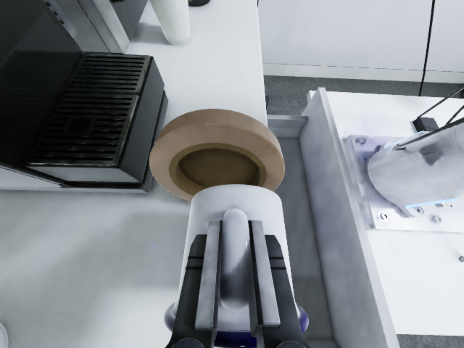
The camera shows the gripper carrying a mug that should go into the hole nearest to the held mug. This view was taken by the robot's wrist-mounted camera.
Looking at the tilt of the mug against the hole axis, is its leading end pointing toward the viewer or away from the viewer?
Toward

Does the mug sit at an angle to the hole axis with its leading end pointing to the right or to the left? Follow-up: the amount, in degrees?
0 degrees

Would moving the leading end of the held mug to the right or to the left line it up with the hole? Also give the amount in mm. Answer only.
Left, 17.8 mm

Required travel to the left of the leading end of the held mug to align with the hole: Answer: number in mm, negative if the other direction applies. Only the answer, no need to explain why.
17.8

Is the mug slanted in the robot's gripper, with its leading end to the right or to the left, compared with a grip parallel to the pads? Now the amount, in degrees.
0 degrees

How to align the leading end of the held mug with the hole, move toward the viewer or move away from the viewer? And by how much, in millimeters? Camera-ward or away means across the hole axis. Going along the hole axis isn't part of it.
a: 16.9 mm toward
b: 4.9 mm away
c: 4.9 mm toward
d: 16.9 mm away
c

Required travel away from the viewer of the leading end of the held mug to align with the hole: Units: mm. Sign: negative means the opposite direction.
-4.9
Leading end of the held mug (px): (236, 199)
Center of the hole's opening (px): (218, 179)
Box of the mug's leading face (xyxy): [195, 182, 278, 210]
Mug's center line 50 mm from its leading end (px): (235, 260)
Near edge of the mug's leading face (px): (239, 182)
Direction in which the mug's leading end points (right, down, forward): [0.02, -0.88, 0.47]
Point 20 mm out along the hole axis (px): (217, 196)
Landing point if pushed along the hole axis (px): (236, 182)
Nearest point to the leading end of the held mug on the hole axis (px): (217, 196)
